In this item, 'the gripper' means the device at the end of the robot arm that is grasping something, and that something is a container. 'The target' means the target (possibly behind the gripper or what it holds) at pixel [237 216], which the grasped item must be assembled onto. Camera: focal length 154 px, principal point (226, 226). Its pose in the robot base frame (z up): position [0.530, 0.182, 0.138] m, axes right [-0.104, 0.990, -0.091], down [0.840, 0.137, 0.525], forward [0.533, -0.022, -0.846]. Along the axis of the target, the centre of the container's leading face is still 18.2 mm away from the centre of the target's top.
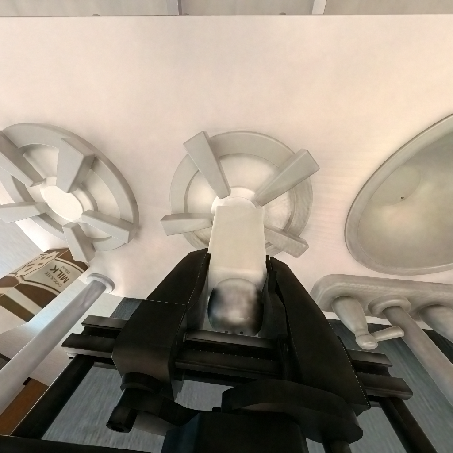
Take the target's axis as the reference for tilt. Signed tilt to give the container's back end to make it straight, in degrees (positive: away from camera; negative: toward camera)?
-4°

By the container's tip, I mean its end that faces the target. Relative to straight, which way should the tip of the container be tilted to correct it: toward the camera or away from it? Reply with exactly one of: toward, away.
away

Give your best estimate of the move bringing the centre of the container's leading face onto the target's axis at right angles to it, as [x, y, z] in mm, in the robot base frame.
[0.6, 0.0, 0.0]

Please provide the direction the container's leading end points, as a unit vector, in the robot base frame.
[-0.06, -0.01, -1.00]

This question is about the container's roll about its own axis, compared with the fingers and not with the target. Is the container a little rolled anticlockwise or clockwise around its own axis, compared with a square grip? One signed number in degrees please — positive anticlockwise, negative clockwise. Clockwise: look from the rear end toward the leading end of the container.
+1

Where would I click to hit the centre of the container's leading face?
(237, 225)

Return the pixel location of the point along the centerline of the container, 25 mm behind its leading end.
(236, 247)

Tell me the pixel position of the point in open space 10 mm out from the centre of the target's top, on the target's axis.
(237, 221)

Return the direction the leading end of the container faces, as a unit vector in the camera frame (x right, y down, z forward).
[0.09, -0.58, 0.81]

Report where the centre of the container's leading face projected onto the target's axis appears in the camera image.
(237, 226)

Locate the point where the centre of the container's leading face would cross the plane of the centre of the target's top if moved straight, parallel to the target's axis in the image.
(237, 215)

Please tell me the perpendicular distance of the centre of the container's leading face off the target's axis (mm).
0.6 mm
